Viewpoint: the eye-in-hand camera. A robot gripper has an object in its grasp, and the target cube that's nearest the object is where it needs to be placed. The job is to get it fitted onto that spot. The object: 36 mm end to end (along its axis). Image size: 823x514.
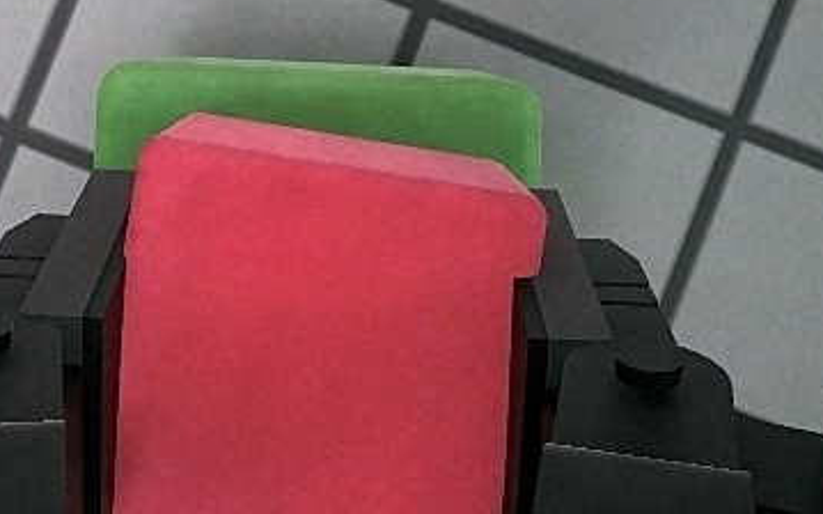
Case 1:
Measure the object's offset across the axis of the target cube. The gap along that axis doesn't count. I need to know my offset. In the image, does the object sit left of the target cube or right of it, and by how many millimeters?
Right of it, 1.1 mm
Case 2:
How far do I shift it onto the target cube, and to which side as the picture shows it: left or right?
1.1 mm to the left
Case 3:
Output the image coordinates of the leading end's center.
[319, 301]
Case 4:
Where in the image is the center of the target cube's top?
[310, 294]
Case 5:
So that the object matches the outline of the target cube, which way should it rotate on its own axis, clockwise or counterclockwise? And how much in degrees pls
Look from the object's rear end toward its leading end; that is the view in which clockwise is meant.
counterclockwise, 6.4°
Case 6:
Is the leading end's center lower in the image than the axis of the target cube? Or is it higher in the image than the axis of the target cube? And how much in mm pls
lower, 0.3 mm
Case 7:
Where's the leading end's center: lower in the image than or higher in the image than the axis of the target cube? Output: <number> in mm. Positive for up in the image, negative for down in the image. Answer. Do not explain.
-0.3
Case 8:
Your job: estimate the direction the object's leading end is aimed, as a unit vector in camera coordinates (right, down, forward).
[0.00, 0.03, 1.00]
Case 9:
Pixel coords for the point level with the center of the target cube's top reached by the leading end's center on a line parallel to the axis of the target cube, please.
[320, 297]
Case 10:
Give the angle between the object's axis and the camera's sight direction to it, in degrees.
10.2°
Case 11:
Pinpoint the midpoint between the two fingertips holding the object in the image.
[320, 295]
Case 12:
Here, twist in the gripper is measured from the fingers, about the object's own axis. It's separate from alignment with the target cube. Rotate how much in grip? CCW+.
+6.7°
